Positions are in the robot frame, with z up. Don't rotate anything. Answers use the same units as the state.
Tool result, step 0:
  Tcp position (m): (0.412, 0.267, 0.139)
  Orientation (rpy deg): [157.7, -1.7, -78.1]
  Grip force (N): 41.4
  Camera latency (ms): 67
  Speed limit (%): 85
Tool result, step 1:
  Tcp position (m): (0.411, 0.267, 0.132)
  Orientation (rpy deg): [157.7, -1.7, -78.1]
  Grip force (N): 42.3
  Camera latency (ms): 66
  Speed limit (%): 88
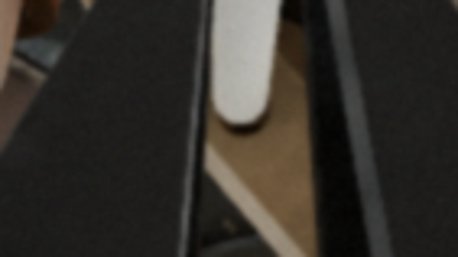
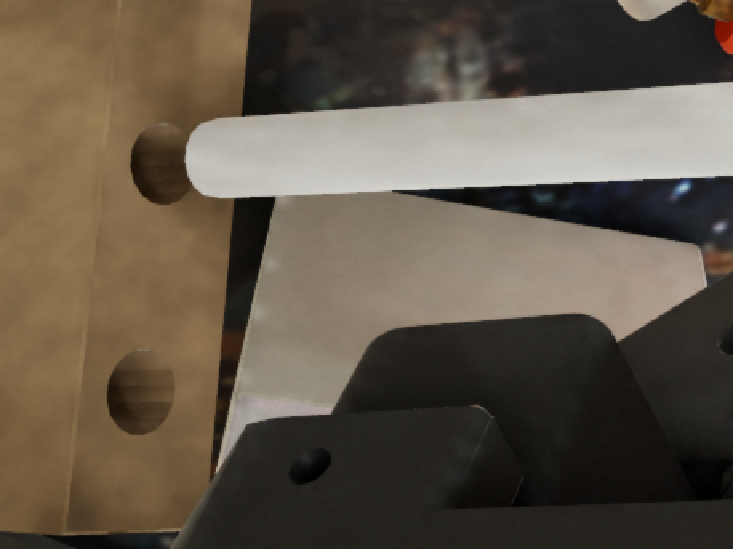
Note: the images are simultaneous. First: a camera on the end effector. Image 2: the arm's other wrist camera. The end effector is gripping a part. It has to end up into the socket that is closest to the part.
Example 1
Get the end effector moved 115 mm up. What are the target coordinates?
(0.411, 0.267, 0.247)
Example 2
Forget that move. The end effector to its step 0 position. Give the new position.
(0.412, 0.267, 0.139)
